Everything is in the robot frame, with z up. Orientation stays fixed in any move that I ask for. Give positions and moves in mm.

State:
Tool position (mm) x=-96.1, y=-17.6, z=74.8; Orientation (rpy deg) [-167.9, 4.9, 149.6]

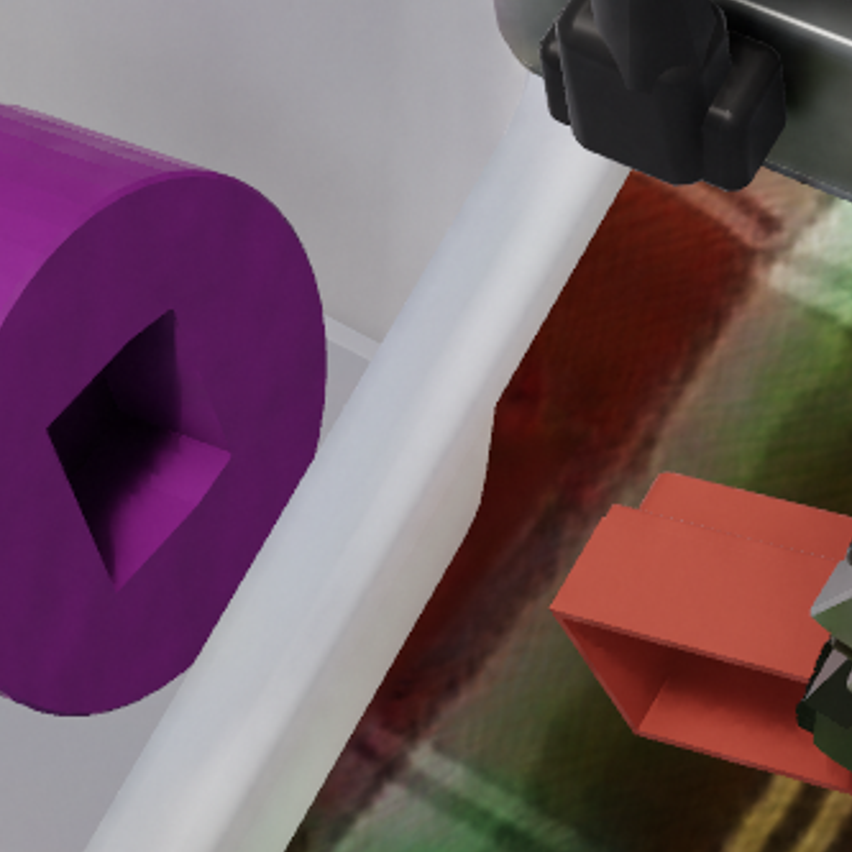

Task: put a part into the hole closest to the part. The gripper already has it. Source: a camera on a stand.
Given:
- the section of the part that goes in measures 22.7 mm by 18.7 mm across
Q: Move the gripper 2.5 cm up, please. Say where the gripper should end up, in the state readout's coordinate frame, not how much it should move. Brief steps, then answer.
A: Now at x=-96.1, y=-17.6, z=74.8
Move by x=0.0, y=0.0, z=25.0
x: -96.1 + 0.0 = -96.1
y: -17.6 + 0.0 = -17.6
z: 74.8 + 25.0 = 99.8
Answer: x=-96.1, y=-17.6, z=99.8
